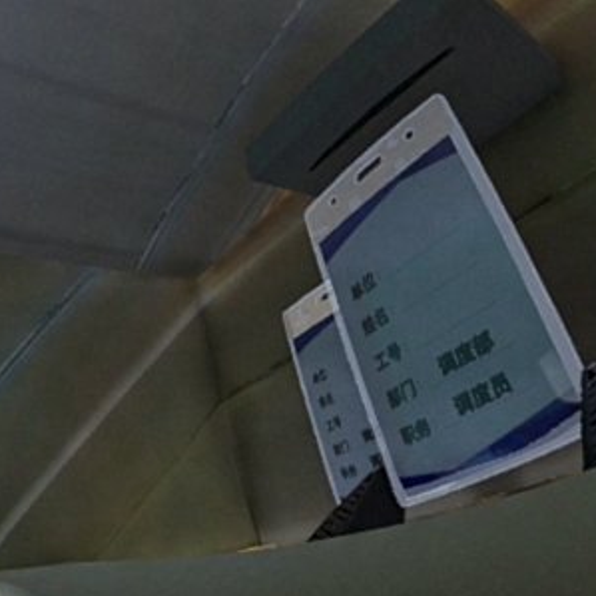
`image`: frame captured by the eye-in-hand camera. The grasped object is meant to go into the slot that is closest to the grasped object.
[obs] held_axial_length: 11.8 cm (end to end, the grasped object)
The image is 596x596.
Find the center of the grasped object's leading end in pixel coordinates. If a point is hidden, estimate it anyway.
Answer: [364, 155]
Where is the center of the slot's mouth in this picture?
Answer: [373, 112]
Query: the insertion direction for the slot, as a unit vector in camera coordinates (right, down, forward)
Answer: [-0.31, -0.84, 0.44]
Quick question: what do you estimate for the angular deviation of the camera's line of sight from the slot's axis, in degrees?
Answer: 52.4
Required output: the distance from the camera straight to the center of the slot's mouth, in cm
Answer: 19.5 cm
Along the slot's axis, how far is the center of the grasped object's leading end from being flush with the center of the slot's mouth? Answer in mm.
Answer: 10.3 mm
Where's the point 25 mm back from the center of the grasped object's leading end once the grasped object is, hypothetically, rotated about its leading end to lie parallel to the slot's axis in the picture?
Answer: [385, 212]
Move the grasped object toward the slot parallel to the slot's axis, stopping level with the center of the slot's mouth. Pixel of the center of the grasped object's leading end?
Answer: [356, 134]
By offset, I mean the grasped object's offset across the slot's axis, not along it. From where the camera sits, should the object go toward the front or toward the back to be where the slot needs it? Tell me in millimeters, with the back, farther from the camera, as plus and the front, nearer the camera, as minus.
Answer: -9.2 mm
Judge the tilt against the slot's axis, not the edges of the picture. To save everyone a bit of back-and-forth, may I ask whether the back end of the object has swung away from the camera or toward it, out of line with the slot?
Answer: Toward
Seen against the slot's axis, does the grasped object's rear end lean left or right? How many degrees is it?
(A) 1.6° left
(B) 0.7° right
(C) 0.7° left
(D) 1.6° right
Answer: D
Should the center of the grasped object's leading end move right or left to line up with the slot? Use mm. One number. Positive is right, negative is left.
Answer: 8.5
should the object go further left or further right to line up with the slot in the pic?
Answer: further right
